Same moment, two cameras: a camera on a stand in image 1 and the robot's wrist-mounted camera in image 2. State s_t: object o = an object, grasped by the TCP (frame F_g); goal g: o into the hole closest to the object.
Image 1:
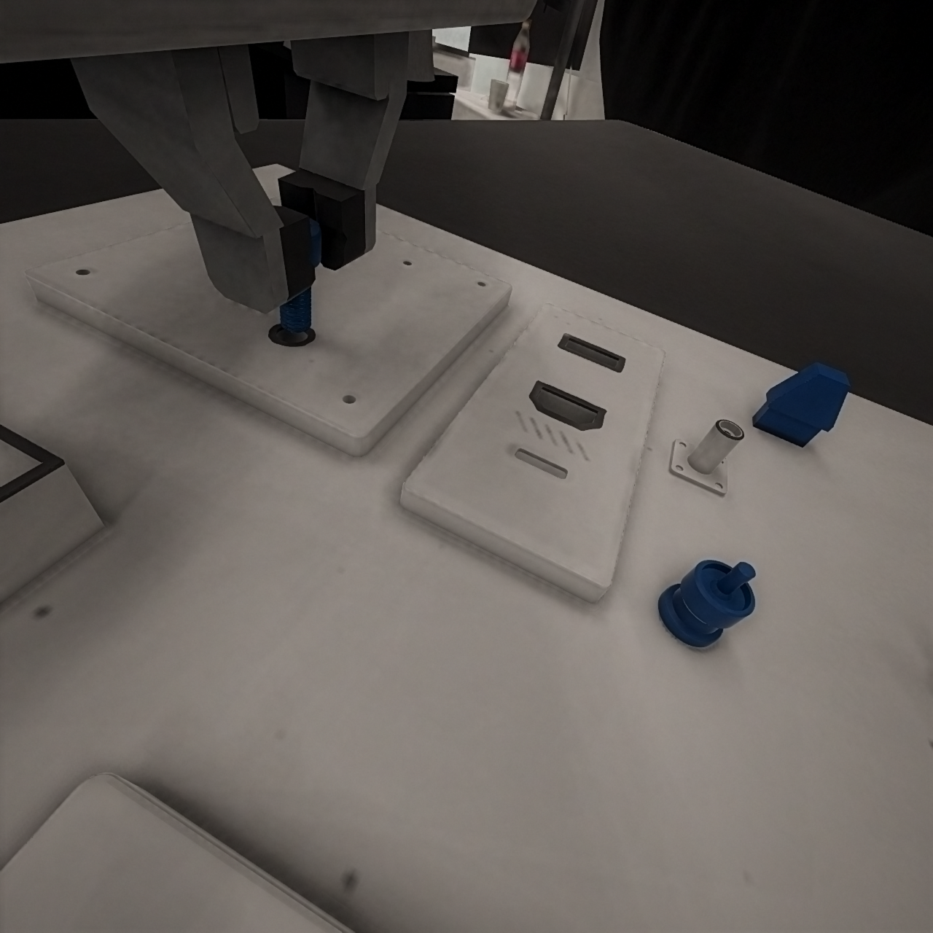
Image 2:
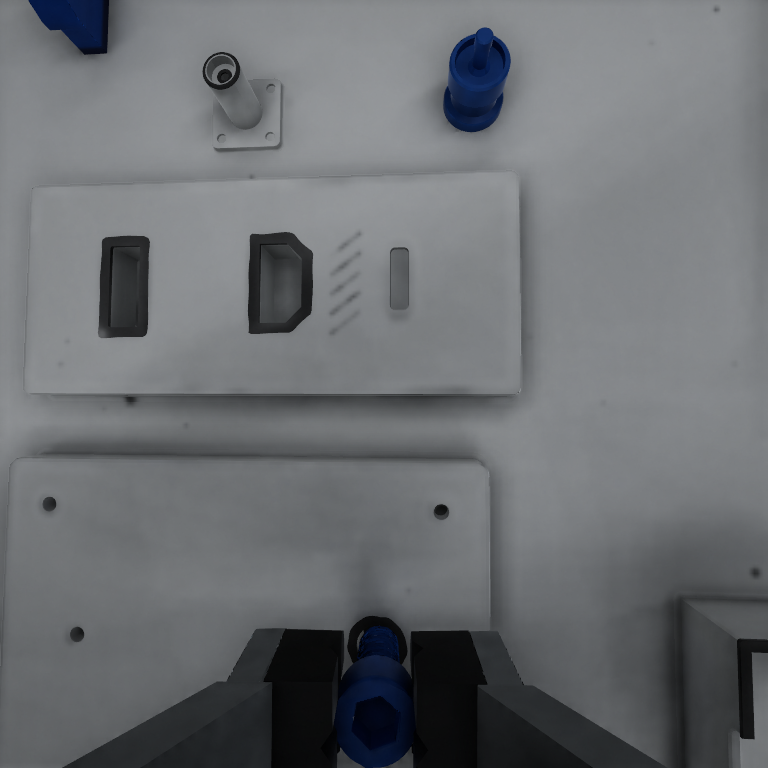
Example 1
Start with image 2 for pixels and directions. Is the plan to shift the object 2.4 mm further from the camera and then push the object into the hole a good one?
No. Tilt the object's back end 3° to the left and 6° further from the camera, pivoting on its leading end. Then make that move, and guide it straight in.
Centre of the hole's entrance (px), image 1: [292, 334]
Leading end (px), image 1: [296, 324]
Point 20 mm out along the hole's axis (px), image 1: [286, 266]
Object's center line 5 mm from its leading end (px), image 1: [295, 309]
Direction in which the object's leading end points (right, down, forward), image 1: [-0.26, 0.59, 0.77]
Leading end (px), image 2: [378, 645]
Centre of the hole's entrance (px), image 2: [376, 645]
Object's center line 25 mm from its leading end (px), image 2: [375, 711]
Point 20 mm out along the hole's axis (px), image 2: [366, 703]
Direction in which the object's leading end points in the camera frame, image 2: [0.01, 0.14, 0.99]
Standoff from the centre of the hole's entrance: 4.4 mm
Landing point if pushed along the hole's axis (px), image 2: [380, 634]
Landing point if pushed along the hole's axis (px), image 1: [297, 338]
